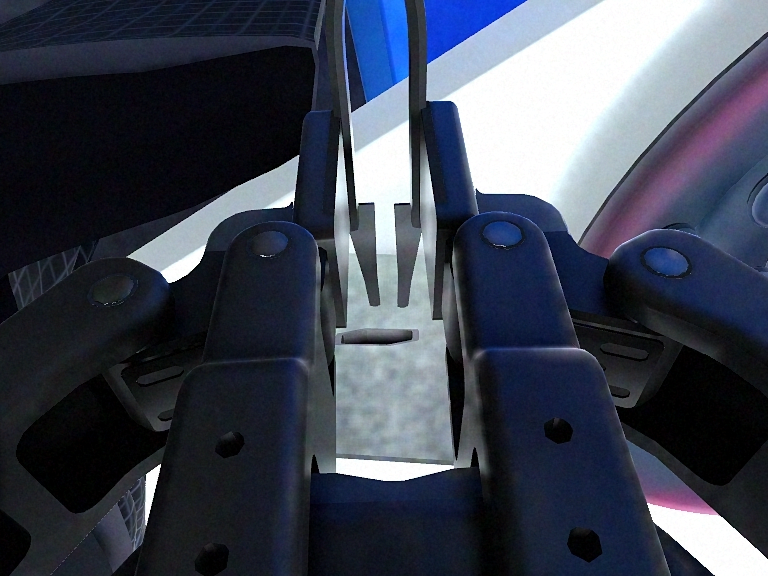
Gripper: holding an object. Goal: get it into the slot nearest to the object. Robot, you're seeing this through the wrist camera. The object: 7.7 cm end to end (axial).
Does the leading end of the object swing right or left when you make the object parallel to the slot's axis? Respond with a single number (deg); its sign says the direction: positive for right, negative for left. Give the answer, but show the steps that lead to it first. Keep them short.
Leading end at (388, 306)
50 mm back along its center line: (379, 97)
If it were straight, that would be at (381, 98)
The difference has a component of 2.3 px left
At about 5.48 px/mm, that's 2.3 / 5.48 = 0.4 mm
Its back end leans asin(0.4 / 50) = 0° that way
Final answer: 0

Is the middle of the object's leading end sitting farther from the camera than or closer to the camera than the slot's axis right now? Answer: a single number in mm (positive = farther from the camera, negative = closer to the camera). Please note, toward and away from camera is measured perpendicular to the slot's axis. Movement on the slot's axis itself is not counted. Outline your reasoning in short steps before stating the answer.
Leading end at (388, 306), slot at (377, 337)
Gap along the axis ≈ 6.3 mm
Pushed straight in, it lands at (389, 325)
Its miss has a component of 10.8 px farther from the camera
Scale that way ≈ 2.84 px/mm
Offset = 10.8 / 2.84 = 3.8 mm
Final answer: +3.8

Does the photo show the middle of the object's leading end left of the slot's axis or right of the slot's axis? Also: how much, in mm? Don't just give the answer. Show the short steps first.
Leading end at (388, 306), slot at (377, 337)
Gap along the axis ≈ 6.3 mm
Pushed straight in, it lands at (389, 325)
Its miss has a component of 13.1 px right
Scale that way ≈ 4.11 px/mm
Offset = 13.1 / 4.11 = 3.2 mm
Final answer: 3.2 mm right
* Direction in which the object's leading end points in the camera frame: [0.04, 0.78, 0.62]
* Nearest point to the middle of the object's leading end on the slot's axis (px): (375, 317)
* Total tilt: 1 degree
